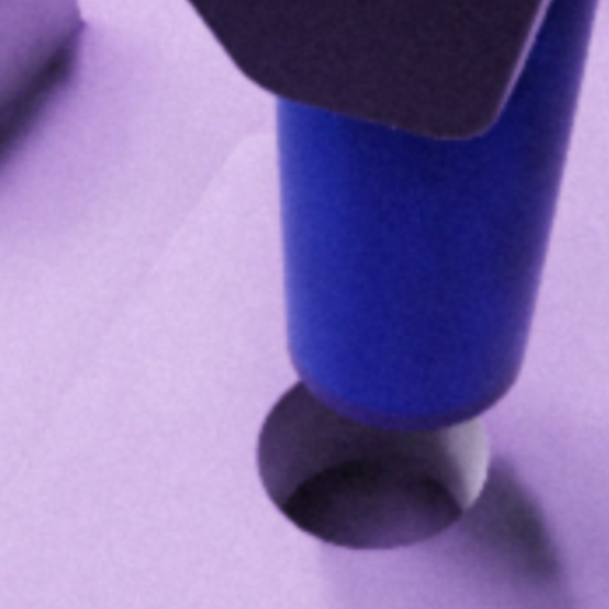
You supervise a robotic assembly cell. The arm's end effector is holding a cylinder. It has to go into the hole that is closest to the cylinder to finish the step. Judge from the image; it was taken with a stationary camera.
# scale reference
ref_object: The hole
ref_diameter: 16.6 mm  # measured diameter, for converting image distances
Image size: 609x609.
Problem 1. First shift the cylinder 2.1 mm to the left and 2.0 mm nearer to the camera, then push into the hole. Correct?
Yes. It's already straight, so go ahead.
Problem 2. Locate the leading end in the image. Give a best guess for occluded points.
(406, 338)
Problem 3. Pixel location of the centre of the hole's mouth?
(372, 449)
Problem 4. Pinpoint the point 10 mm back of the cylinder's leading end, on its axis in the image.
(414, 232)
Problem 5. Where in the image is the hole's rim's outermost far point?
(375, 360)
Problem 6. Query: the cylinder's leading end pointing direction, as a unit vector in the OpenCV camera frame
[-0.01, 0.47, 0.88]
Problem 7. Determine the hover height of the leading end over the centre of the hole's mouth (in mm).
10.2
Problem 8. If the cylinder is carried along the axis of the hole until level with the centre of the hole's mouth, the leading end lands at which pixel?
(402, 427)
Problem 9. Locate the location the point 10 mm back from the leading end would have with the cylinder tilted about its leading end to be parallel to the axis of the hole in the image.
(410, 232)
